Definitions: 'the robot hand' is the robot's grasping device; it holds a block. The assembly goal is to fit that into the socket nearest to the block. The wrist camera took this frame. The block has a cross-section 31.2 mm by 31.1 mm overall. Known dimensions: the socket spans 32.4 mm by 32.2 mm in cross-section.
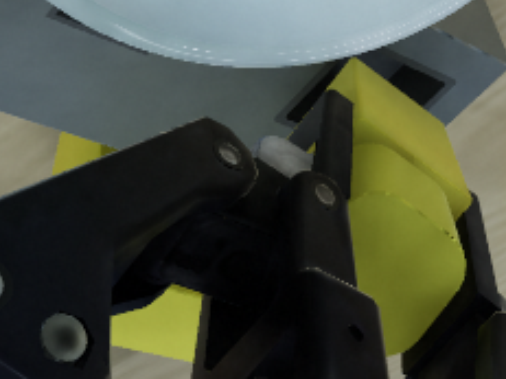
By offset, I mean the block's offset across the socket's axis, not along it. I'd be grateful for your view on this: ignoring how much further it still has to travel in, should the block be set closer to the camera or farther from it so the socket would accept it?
farther

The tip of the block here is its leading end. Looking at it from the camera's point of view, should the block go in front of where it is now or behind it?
behind

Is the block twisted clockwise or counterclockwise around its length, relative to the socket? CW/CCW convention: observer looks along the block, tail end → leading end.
Clockwise

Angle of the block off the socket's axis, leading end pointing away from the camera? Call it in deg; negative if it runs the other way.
28.4

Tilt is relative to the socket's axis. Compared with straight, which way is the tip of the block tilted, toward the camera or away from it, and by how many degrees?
Away from the camera, 28.4°

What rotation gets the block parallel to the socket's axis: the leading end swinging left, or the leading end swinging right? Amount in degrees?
1.0° left
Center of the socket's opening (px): (366, 100)
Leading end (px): (362, 137)
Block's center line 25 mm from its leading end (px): (368, 185)
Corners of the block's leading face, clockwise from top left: (353, 55), (445, 125), (371, 218), (278, 149)
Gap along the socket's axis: 12.4 mm
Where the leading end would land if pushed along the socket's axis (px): (355, 99)
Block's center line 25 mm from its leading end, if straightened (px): (378, 226)
